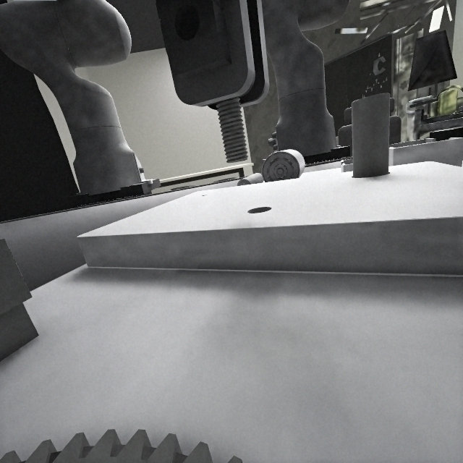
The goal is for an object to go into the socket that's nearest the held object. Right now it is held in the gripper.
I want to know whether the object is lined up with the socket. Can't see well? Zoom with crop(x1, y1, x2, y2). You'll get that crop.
crop(120, 90, 330, 300)
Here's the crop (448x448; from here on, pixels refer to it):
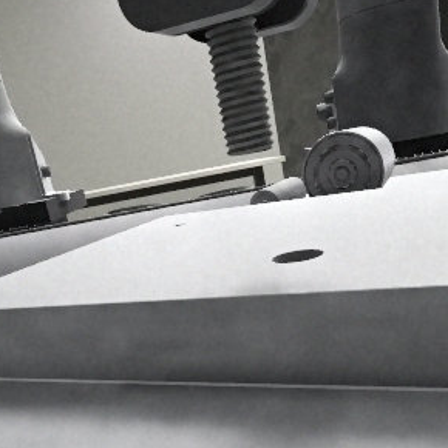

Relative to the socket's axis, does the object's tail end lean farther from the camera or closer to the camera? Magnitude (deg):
4.3° closer

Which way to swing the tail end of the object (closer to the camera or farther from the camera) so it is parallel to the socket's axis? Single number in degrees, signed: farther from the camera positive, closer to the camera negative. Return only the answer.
4.3

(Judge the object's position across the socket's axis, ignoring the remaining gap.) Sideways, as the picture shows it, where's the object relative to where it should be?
Too far left

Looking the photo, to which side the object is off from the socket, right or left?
Left

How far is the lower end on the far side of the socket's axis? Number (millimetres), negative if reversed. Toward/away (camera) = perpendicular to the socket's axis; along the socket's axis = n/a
-1.2

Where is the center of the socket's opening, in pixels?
(297, 255)

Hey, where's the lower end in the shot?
(251, 151)

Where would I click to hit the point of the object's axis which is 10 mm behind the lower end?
(240, 86)

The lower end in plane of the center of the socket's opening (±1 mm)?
no

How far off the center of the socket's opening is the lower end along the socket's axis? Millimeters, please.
18.5 mm

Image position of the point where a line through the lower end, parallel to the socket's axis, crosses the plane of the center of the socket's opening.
(268, 261)

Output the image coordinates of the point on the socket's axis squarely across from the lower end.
(281, 146)

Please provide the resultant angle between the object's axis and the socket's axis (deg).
4.3
